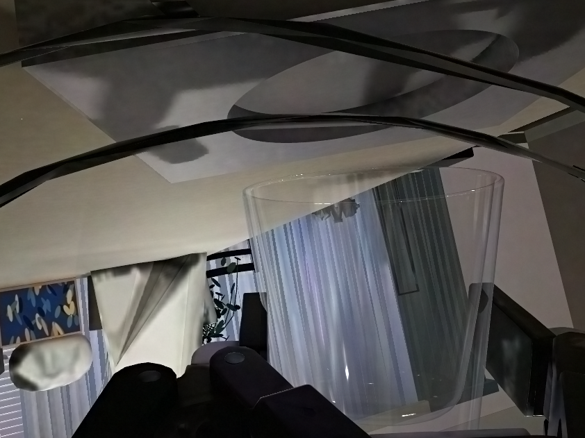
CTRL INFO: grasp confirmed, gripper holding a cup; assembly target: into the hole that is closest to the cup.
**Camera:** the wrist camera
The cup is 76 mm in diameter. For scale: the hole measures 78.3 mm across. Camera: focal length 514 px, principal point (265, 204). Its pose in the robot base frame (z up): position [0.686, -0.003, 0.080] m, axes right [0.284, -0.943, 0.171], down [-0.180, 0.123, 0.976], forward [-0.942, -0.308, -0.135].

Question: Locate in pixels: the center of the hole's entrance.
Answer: (365, 100)
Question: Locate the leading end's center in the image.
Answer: (366, 188)
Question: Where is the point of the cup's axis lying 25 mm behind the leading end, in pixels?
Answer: (370, 271)
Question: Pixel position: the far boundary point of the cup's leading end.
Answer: (370, 201)
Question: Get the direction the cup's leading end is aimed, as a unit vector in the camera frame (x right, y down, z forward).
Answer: [-0.03, -0.99, 0.11]
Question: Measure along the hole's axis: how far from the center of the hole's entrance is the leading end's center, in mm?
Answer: 22.5 mm
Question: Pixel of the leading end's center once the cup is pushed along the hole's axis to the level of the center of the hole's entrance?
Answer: (352, 118)
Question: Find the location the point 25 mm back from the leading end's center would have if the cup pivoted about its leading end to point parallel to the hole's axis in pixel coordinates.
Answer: (383, 270)
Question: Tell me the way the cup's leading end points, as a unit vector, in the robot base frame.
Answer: [0.07, -0.13, -0.99]
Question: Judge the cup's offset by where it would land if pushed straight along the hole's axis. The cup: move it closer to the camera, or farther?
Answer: Closer
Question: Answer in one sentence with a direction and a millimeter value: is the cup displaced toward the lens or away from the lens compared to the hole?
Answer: It is displaced 15.1 mm away from the lens.
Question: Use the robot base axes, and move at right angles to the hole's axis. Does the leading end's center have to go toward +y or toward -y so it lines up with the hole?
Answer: +y
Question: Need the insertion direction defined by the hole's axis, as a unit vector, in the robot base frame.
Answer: [0.00, 0.00, -1.00]
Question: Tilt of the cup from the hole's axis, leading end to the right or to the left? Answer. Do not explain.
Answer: Right
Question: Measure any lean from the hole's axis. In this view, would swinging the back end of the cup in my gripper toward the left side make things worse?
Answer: Yes
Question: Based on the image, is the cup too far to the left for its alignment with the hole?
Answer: Yes
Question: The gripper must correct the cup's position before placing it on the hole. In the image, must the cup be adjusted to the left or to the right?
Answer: To the right
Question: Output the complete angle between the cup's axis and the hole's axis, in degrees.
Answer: 9
